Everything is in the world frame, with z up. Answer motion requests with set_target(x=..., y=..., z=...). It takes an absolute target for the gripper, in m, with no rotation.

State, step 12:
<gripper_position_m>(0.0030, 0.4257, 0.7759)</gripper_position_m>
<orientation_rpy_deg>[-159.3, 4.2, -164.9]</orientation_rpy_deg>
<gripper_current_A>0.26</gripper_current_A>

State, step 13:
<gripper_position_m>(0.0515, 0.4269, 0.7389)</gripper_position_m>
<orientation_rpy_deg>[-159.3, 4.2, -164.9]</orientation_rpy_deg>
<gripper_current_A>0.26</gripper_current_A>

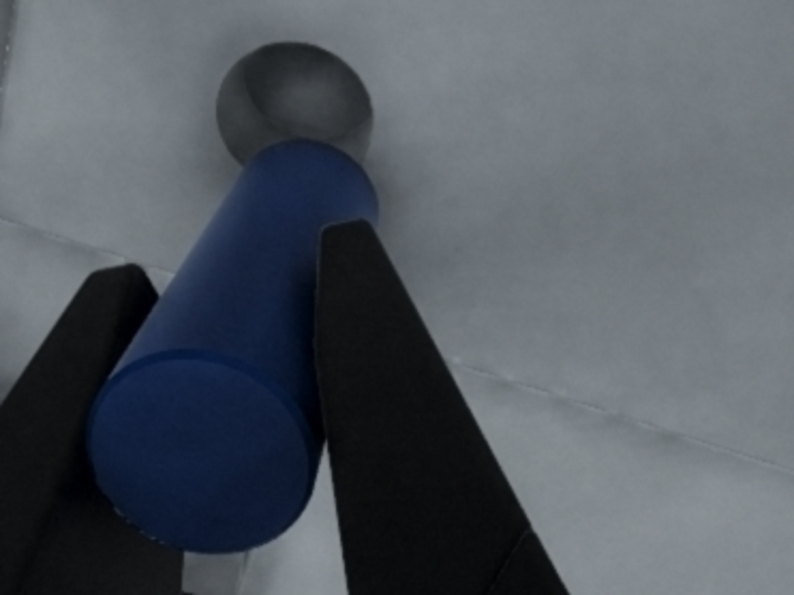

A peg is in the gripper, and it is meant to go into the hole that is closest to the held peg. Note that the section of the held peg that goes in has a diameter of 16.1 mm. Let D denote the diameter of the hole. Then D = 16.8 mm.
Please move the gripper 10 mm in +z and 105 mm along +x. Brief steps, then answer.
Now at (0.0515, 0.4269, 0.7389)
Move by (0.1050, 0.0000, 0.0100)
x: 0.0515 + 0.1050 = 0.1565
y: 0.4269 + 0.0000 = 0.4269
z: 0.7389 + 0.0100 = 0.7489
Answer: set_target(x=0.1565, y=0.4269, z=0.7489)
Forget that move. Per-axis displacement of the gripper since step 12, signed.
(0.0485, 0.0012, -0.0370)
